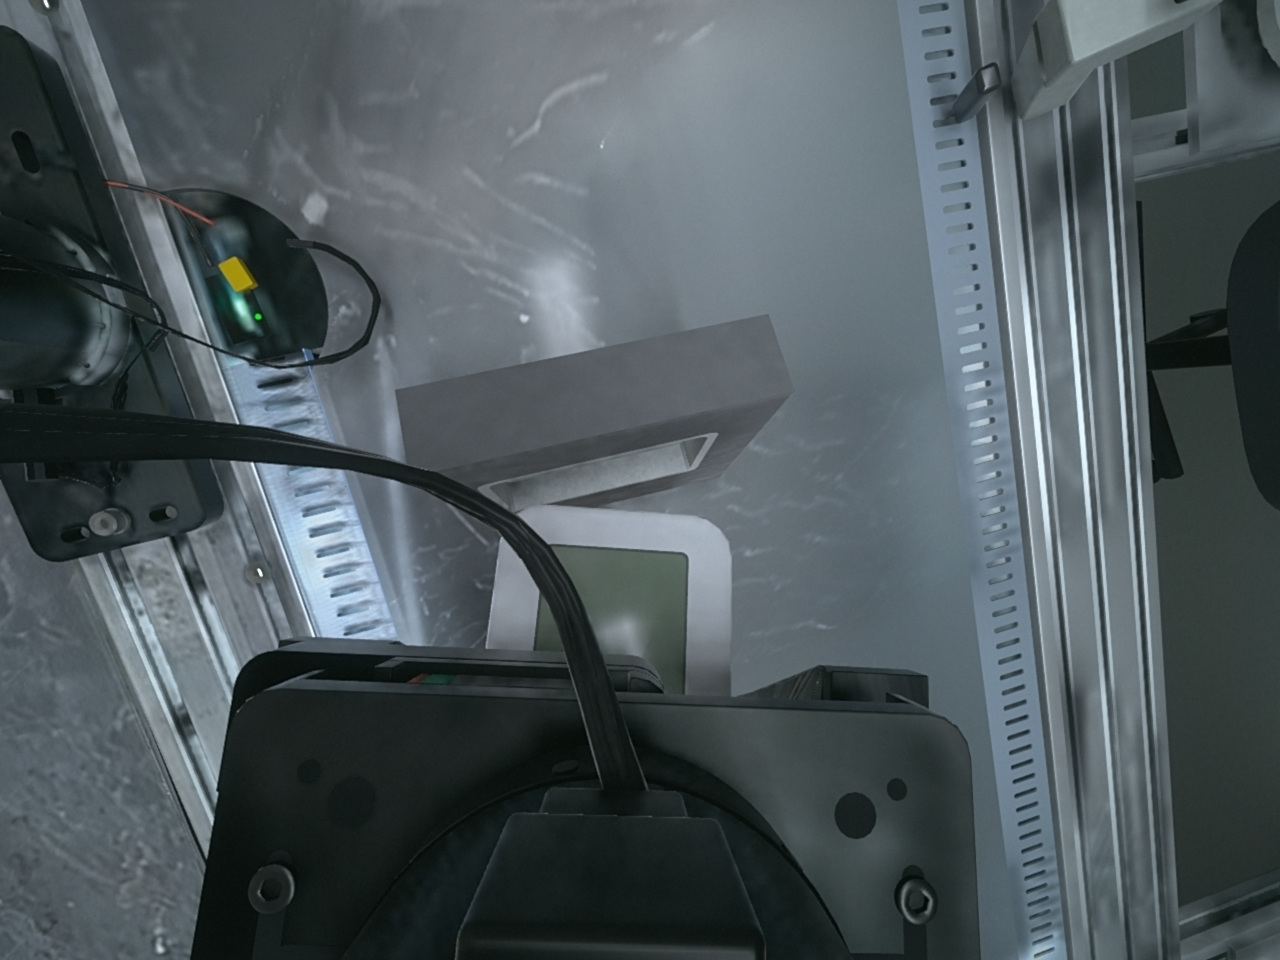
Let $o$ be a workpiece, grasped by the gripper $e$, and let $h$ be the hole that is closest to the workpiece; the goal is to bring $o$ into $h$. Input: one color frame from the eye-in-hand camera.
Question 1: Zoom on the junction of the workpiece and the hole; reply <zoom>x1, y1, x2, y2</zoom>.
<zoom>480, 360, 850, 730</zoom>
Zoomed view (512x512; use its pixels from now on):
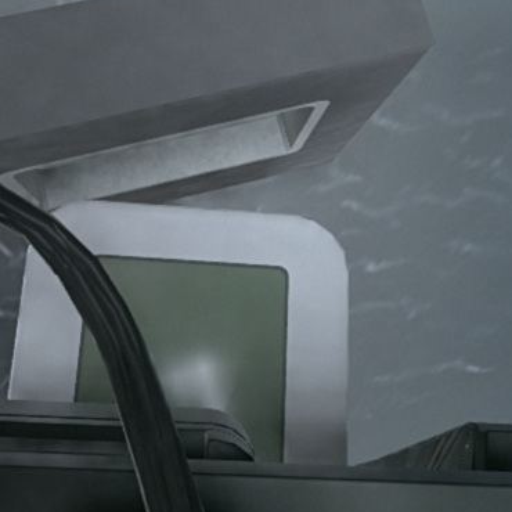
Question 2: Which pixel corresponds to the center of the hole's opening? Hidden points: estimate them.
(168, 161)
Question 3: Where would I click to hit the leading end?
(191, 224)
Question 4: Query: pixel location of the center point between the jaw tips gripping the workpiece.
(171, 507)
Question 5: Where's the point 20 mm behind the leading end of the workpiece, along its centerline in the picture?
(186, 301)
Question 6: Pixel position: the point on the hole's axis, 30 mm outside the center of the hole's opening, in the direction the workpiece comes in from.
(195, 270)
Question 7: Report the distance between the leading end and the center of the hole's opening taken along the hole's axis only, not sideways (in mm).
18.0
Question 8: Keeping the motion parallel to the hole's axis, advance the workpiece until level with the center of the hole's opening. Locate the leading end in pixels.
(175, 160)
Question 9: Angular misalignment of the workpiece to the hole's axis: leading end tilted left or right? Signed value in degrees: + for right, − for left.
17
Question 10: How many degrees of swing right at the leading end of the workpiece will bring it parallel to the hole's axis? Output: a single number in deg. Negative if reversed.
-17
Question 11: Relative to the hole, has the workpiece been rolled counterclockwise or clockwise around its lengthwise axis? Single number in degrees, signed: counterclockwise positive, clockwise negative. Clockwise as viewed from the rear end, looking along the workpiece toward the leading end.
-1
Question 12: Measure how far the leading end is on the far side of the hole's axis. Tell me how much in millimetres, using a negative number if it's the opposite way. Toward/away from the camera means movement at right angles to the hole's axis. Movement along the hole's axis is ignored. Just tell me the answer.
0.1
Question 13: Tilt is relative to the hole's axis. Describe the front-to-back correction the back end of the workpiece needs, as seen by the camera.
Leaning away from the camera
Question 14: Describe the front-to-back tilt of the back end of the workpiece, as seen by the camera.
Leaning toward the camera
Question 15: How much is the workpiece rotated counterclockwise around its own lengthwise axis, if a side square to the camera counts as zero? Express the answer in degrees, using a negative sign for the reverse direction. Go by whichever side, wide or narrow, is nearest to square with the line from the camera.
-1
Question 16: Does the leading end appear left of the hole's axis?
No
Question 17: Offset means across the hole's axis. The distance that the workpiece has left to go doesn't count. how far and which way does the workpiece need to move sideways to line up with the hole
1.9 mm left
